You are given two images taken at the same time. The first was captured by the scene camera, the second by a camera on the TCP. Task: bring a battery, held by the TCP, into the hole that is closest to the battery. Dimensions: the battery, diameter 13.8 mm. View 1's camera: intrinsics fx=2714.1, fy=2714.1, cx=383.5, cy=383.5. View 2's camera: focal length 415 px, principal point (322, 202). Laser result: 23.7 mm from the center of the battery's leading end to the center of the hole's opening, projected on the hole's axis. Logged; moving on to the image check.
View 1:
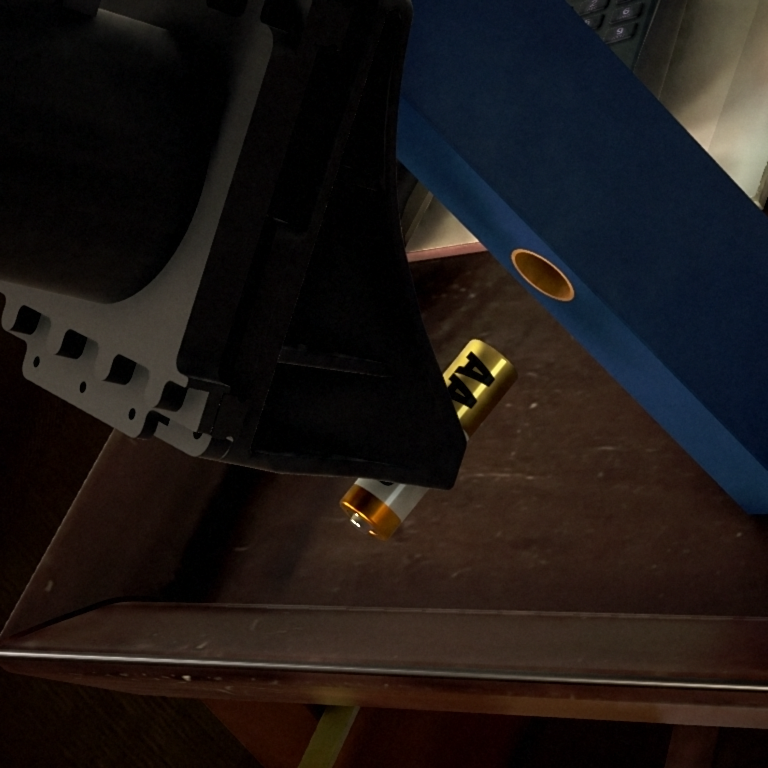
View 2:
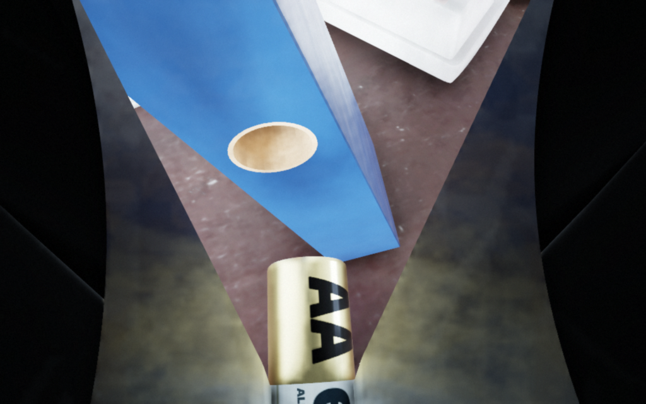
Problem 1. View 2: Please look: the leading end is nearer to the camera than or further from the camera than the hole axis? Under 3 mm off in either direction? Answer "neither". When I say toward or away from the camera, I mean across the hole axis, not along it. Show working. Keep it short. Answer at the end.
View 2: leading end at (306, 265), hole at (273, 149)
View 1: leading end at (495, 357), hole at (542, 275)
Let g be the gap along the axis, d the offset away from view 2's camera, and s the offset to the right in view 2
s ≈ 2.9 mm
In view 2 it looks 20.7 mm out along the axis: 0.84 g + 0.54 d - 0.01 s = 20.7
In view 1 it looks 3.0 mm across the axis (right is positive): 0.79 d + 0.62 s = 3.0
Solving: g = 23.7 mm, d = 1.5 mm
Final answer: neither

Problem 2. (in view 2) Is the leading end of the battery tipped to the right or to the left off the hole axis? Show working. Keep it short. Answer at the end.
Leading end at (306, 265)
20 mm back along its center line: (312, 390)
If it were straight, that would be at (326, 388)
The difference has a component of 14.2 px to the left
At about 6.42 px/mm, that's 14.2 / 6.42 = 2.2 mm
Its back end leans asin(2.2 / 20) = 6° that way, so its leading end points to the right
Final answer: right

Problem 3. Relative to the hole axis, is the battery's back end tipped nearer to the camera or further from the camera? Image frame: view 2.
further

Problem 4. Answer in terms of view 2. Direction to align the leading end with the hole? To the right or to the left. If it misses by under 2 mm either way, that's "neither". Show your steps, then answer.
Leading end at (306, 265), hole at (273, 149)
Gap along the axis ≈ 23.7 mm
Pushed straight in, it lands at (288, 151)
Its miss has a component of 14.7 px to the right
Scale that way ≈ 5.08 px/mm
Offset = 14.7 / 5.08 = 2.9 mm
Final answer: left

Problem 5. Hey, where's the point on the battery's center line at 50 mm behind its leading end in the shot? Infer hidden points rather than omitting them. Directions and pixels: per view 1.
(358, 526)

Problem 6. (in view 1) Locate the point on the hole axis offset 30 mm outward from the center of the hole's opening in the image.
(467, 371)

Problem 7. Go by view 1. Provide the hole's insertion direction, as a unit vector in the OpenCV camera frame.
[0.59, -0.75, 0.32]

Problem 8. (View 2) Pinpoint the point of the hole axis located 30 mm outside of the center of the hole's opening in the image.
(295, 302)

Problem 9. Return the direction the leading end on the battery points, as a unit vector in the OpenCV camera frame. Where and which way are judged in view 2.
[-0.06, -0.93, 0.37]

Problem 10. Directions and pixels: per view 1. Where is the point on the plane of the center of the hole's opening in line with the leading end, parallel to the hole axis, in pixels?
(554, 281)
